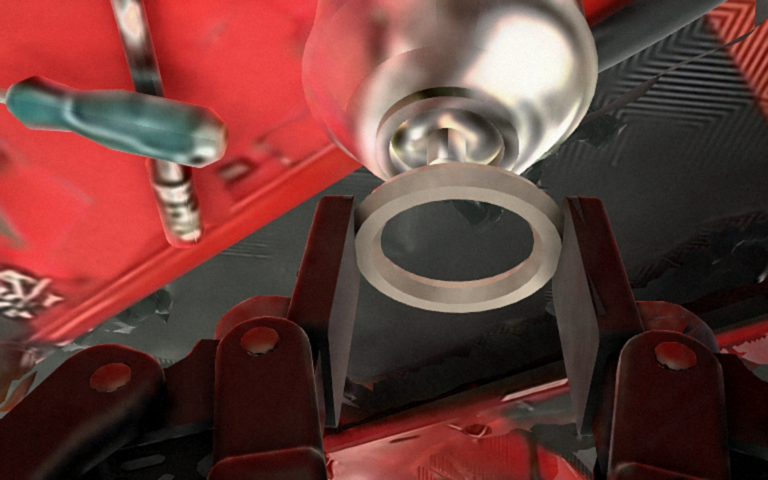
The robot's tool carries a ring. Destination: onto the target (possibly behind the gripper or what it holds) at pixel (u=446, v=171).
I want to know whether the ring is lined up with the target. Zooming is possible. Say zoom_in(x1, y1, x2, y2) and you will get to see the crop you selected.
zoom_in(250, 40, 600, 390)
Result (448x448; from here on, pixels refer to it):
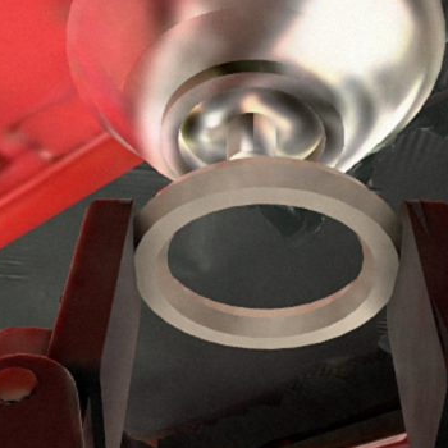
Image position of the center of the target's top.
[251, 167]
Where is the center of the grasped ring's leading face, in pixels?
[264, 247]
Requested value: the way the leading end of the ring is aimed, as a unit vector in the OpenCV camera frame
[0.06, -0.78, 0.62]
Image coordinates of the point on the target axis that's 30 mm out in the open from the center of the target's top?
[249, 325]
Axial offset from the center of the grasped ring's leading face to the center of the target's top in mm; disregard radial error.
16 mm
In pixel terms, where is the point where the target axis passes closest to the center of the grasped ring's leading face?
[250, 248]
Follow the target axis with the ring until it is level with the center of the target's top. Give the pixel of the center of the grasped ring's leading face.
[264, 166]
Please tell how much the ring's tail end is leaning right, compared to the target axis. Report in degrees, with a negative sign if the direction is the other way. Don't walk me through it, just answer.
0
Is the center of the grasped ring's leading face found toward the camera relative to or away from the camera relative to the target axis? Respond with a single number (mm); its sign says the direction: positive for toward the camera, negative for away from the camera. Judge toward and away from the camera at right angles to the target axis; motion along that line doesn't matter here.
0
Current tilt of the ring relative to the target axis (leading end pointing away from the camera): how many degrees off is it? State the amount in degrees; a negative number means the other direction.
1
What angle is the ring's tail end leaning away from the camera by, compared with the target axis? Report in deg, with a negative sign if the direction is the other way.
-1
